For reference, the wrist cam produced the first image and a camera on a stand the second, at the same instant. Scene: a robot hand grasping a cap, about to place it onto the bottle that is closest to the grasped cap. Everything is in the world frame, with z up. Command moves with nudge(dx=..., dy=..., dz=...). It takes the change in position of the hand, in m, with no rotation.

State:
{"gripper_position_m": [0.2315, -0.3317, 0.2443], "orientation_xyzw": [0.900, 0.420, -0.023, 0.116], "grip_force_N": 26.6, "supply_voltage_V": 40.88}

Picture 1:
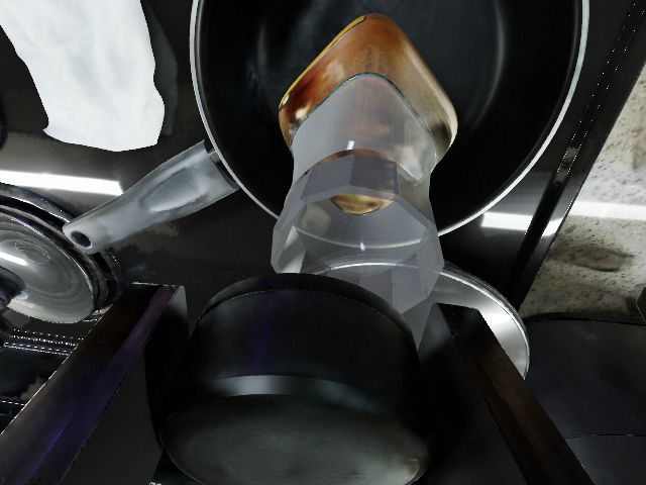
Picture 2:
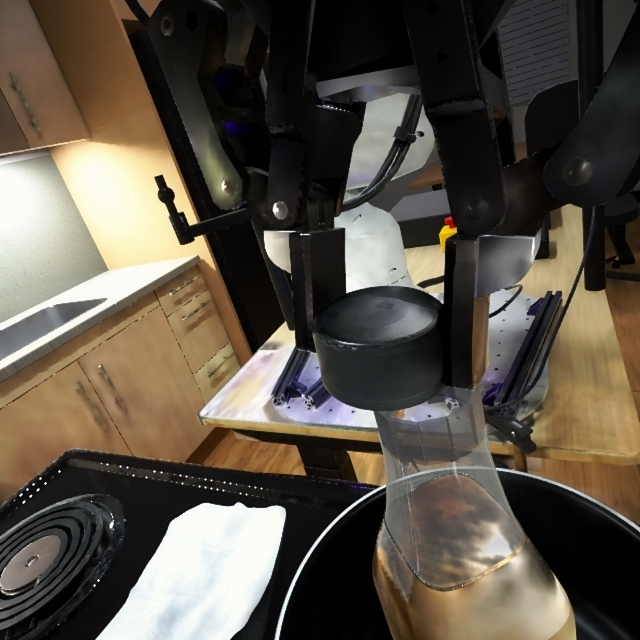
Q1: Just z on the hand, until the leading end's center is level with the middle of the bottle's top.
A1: nudge(dx=0.0000, dy=0.0000, dz=-0.0138)
